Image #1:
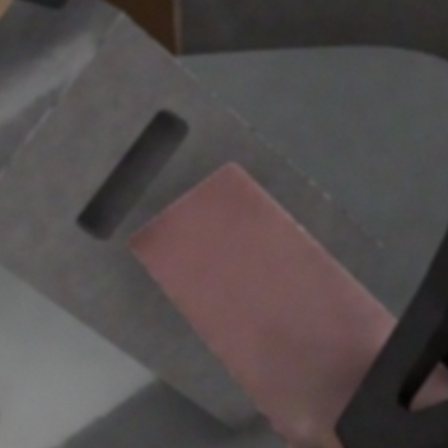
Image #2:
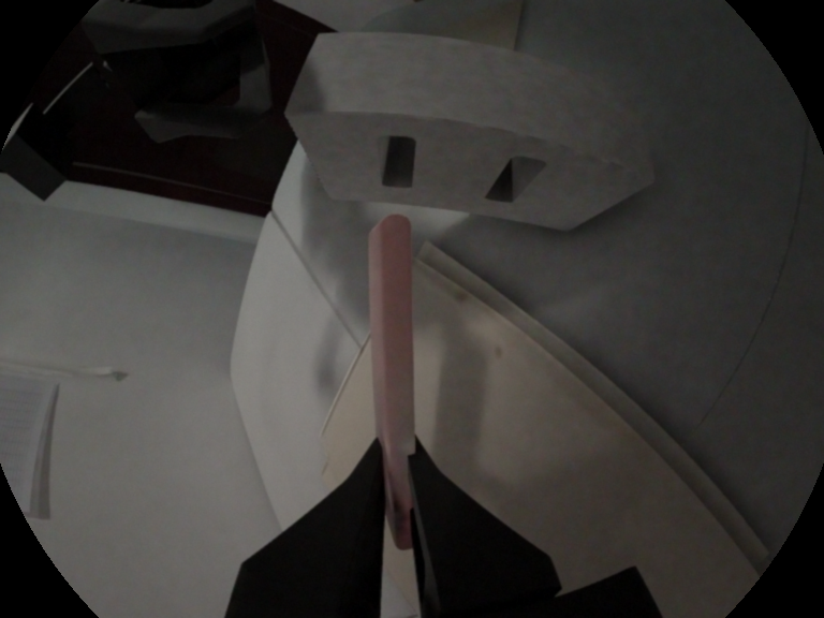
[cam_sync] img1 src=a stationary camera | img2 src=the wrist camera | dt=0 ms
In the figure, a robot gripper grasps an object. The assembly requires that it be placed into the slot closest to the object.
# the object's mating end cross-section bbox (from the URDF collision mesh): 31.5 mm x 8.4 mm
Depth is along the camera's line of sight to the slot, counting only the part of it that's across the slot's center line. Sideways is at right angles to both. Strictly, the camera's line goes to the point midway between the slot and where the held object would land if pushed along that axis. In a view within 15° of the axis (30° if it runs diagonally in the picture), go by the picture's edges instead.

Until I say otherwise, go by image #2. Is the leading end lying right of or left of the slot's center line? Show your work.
Leading end at (386, 220), slot at (396, 165)
Gap along the axis ≈ 20.0 mm
Pushed straight in, it lands at (394, 164)
Its miss has a component of 2.5 px left
Scale that way ≈ 3.06 px/mm
Offset = 2.5 / 3.06 = 0.8 mm
=> left
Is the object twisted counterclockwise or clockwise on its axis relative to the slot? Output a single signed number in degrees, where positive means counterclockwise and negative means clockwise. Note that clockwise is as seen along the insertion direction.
-13
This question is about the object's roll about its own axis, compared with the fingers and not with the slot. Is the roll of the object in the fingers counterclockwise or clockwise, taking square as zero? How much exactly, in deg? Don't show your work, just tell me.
clockwise, 12°
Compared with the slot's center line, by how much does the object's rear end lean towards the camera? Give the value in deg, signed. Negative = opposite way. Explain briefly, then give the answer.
If it were straight, the object would be seen about 71° from end-on
It's seen about 80° from end-on
Its rear end leans 80 - 71 = 9° farther from the camera, so its leading end points closer to the camera
=> -9
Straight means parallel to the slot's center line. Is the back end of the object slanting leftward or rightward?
It slants rightward.
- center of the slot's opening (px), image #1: (133, 174)
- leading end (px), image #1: (179, 203)
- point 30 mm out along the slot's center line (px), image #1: (205, 224)
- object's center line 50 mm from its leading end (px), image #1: (301, 336)
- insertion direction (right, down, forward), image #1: [-0.55, -0.39, 0.74]
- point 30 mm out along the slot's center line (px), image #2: (385, 252)
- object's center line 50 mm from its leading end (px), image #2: (389, 379)
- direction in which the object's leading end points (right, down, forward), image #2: [-0.01, -0.99, -0.11]
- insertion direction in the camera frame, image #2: [0.10, -0.99, 0.05]
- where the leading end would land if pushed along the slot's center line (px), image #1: (132, 171)
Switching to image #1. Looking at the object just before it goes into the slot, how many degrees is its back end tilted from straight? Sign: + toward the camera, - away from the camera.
-6°
